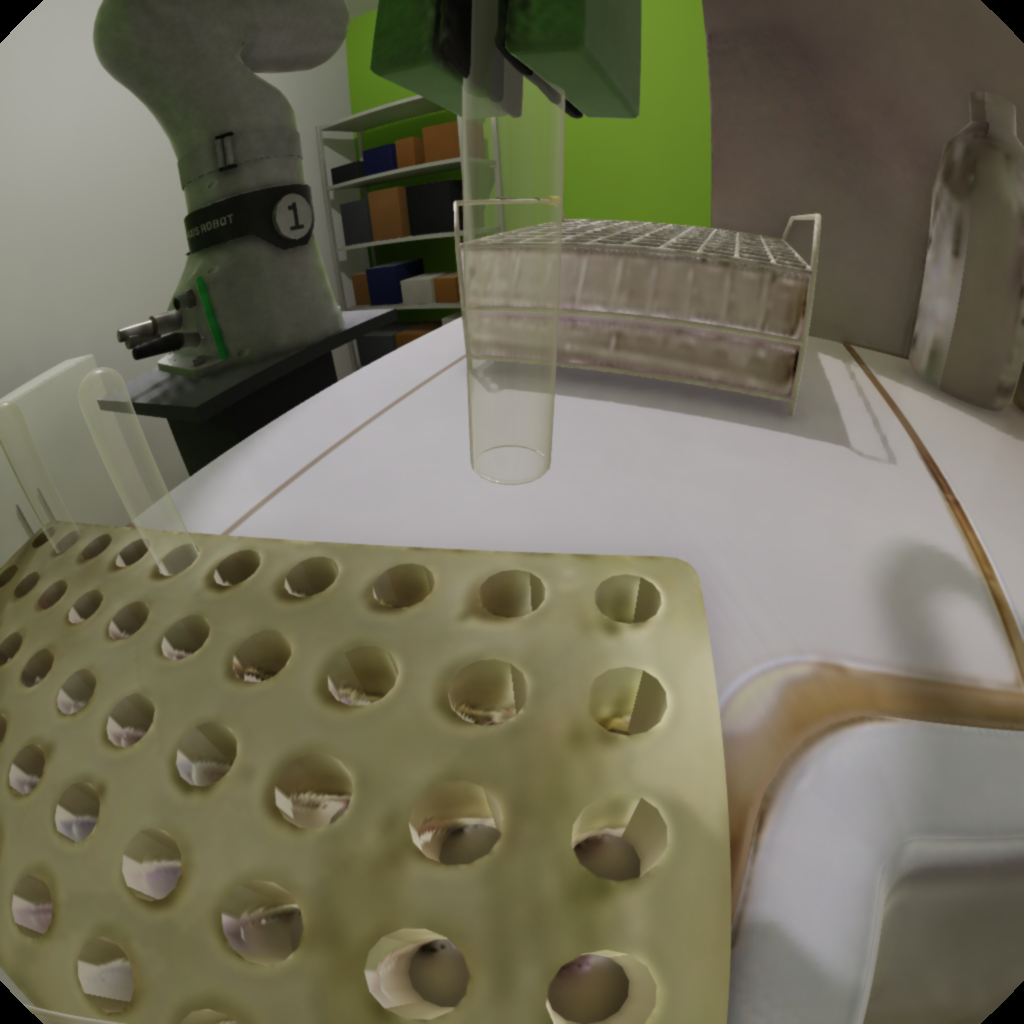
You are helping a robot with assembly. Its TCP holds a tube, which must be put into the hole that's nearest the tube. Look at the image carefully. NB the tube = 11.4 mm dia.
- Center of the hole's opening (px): (512, 592)
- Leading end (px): (510, 464)
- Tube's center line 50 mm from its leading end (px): (513, 85)
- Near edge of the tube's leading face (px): (512, 486)
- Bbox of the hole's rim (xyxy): [478, 569, 545, 617]
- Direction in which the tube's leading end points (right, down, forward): [-0.01, 0.80, 0.60]
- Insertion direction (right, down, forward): [0.06, 0.81, 0.59]
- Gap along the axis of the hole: 28 mm
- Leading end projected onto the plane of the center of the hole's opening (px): (520, 602)

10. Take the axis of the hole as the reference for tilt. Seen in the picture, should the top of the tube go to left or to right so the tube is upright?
left

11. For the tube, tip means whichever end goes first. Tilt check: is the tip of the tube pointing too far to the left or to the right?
left

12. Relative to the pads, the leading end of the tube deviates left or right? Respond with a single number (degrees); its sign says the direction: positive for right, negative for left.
-0.1

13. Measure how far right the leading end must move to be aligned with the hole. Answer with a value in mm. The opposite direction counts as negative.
-1

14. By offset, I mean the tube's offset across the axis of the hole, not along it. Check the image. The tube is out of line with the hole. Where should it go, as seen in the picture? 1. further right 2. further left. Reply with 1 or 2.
2

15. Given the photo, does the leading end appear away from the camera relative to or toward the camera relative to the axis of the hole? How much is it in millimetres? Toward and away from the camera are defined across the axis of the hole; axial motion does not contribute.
Toward, 3 mm

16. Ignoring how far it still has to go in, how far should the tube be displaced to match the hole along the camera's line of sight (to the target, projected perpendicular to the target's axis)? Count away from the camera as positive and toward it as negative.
+3 mm

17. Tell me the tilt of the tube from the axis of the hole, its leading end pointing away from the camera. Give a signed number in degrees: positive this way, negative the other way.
1.0

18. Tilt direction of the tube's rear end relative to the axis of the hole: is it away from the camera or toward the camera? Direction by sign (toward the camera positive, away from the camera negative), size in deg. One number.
1.0
